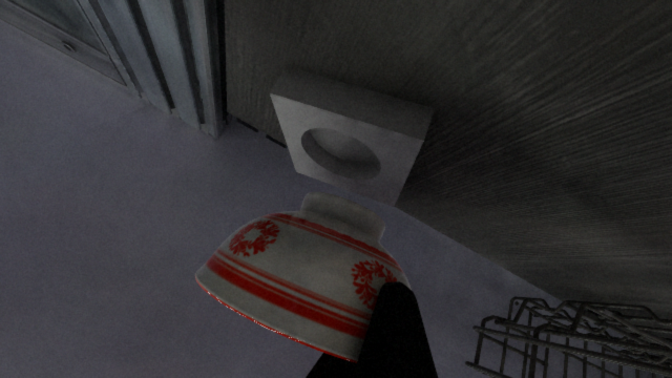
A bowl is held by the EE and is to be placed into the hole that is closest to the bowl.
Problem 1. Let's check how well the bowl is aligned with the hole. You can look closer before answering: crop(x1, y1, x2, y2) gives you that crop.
crop(200, 38, 540, 378)
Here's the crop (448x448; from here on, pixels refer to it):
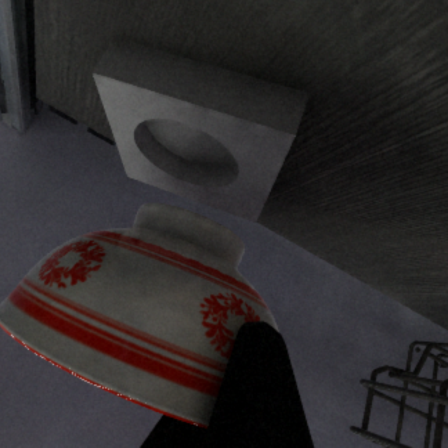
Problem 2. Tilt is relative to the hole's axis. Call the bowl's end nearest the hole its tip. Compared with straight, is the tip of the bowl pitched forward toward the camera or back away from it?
The tip is pitched forward toward the camera.
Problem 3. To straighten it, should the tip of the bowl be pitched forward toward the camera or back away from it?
The tip should be pitched back away from the camera.
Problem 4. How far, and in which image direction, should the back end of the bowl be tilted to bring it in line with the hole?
2° to the left
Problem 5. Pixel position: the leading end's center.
(192, 226)
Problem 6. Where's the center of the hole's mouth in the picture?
(184, 156)
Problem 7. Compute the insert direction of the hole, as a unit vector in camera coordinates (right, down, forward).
[0.38, -0.85, 0.37]
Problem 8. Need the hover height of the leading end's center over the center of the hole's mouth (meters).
0.0309
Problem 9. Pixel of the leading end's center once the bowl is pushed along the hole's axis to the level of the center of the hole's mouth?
(216, 168)
